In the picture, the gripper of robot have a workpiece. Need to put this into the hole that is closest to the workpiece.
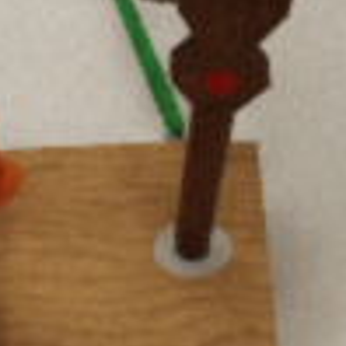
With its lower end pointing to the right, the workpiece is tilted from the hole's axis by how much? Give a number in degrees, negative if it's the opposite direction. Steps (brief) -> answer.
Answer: Lower end at (191, 244)
50 mm back along its center line: (209, 134)
If it were straight, that would be at (189, 113)
The difference has a component of 18.8 px to the right
At about 3.89 px/mm, that's 18.8 / 3.89 = 4.8 mm
Its tail end leans asin(4.8 / 50) = 6° that way, so its lower end points to the left
Answer: -6
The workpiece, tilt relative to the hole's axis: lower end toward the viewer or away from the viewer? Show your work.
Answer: If it were straight, the workpiece would be seen about 44° from end-on
It's seen about 35° from end-on
Its tail end leans 44 - 35 = 9° toward the viewer, so its lower end points away from the viewer
Answer: away
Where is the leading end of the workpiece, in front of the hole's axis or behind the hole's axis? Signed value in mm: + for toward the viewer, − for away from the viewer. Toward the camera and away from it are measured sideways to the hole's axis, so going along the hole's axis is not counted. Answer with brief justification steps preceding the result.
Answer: Lower end at (191, 244), hole at (192, 247)
Gap along the axis ≈ 1.8 mm
Pushed straight in, it lands at (191, 248)
Its miss has a component of 0.6 px toward the viewer
Scale that way ≈ 2.34 px/mm
Offset = 0.6 / 2.34 = 0.3 mm
Answer: 0.3
